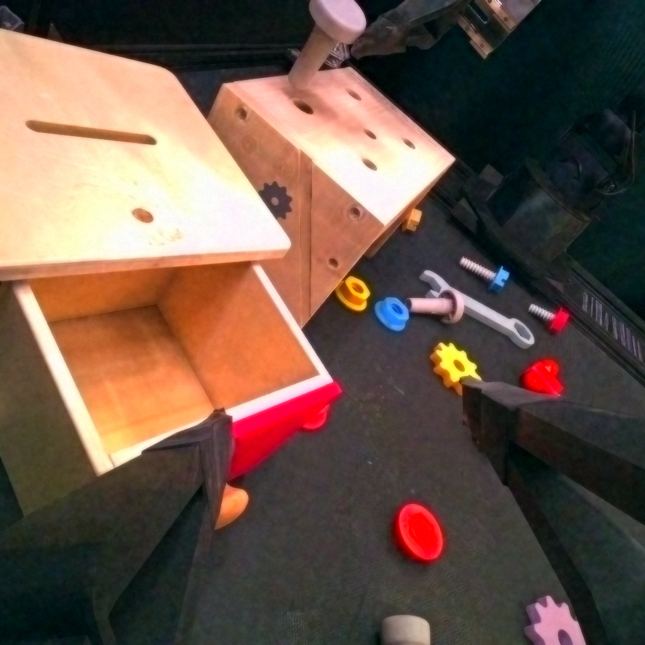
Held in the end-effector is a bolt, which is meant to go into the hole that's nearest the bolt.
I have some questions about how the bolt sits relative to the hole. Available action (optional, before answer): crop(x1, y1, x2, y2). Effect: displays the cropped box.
crop(230, 0, 380, 150)
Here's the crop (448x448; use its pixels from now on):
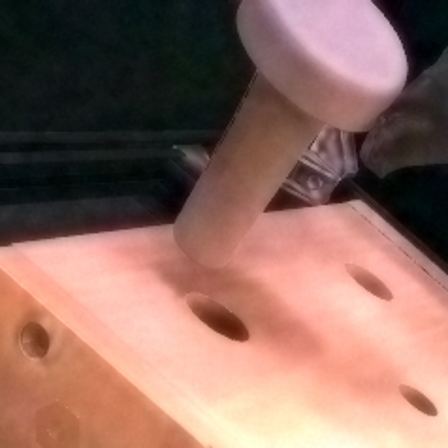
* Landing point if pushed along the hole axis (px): (175, 288)
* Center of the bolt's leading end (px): (200, 244)
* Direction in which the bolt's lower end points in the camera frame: [-0.51, 0.41, 0.76]
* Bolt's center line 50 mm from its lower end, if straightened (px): (325, 20)
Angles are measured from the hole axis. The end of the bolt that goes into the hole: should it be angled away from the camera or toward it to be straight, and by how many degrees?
Toward the camera, 14.4°
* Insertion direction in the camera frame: [-0.53, 0.61, 0.60]
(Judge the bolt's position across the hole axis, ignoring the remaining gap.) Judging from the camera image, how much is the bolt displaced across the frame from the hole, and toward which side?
11.0 mm toward the left
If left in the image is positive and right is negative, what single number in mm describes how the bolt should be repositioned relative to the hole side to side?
-11.0 mm
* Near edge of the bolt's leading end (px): (190, 259)
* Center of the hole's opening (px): (217, 317)
